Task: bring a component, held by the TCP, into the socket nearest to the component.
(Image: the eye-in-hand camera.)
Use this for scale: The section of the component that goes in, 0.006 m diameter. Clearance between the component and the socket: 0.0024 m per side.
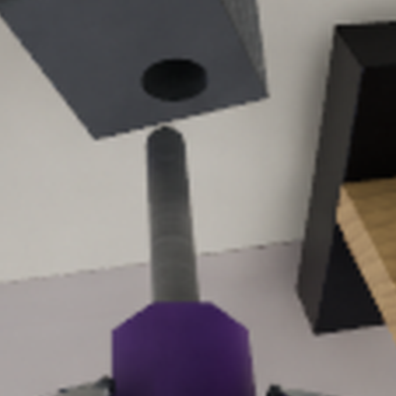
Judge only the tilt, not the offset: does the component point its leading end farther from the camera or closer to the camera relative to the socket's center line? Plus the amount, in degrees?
18° farther
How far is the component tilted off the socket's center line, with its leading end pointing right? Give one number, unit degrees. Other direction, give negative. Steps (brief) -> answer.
Leading end at (164, 134)
30 mm back along its center line: (174, 275)
If it were straight, that would be at (170, 315)
The difference has a component of 5.1 px right
At about 7.62 px/mm, that's 5.1 / 7.62 = 0.7 mm
Its rear end leans asin(0.7 / 30) = 1° that way, so its leading end points left
So: -1
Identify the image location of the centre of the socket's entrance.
(175, 80)
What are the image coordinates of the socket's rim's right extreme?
(209, 79)
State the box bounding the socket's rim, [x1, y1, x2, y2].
[140, 58, 209, 101]
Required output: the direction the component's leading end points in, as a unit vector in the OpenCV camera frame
[0.00, -0.64, 0.77]
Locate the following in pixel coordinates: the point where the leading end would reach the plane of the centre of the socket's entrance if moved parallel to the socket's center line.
(162, 81)
